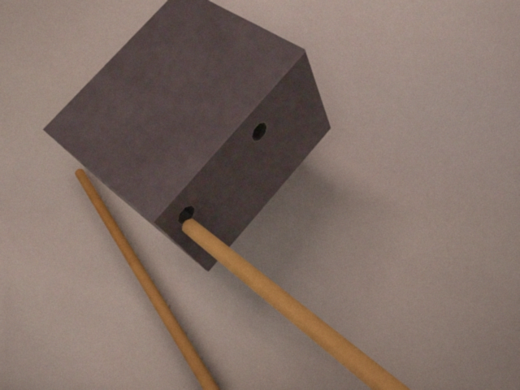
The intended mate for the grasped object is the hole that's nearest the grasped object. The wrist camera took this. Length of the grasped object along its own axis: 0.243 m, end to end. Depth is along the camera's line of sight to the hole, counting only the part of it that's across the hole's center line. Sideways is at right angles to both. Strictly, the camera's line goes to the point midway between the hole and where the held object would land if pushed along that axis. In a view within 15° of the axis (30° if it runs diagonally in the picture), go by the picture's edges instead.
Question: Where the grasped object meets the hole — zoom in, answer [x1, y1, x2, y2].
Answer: [150, 170, 270, 290]
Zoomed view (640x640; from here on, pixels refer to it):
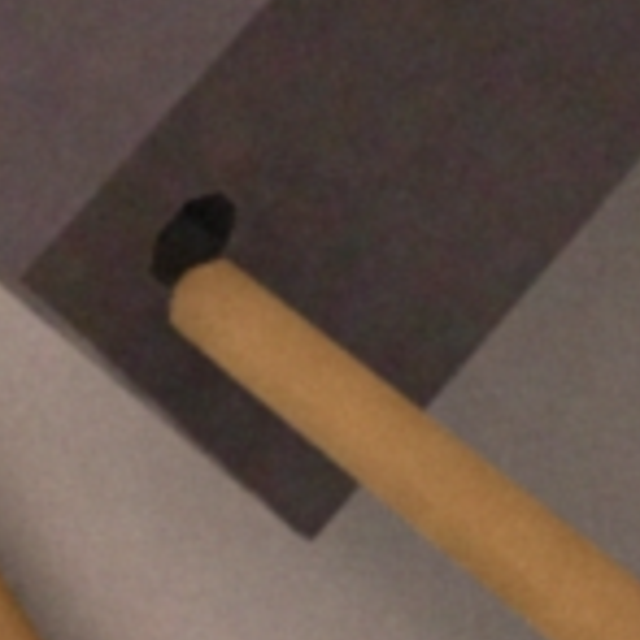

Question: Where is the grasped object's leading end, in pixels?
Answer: (191, 286)

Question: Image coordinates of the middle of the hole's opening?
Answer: (193, 239)

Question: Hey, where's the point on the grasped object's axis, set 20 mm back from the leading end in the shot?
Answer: (451, 495)

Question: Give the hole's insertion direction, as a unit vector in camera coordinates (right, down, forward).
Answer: [-0.71, -0.50, 0.49]

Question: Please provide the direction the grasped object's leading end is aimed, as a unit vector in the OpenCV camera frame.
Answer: [-0.72, -0.51, 0.47]

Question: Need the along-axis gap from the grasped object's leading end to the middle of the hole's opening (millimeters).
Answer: 1.4

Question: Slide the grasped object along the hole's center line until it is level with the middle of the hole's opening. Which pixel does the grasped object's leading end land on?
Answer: (174, 272)

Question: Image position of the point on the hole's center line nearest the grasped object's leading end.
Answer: (210, 253)

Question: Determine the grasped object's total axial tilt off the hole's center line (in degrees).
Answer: 1.2
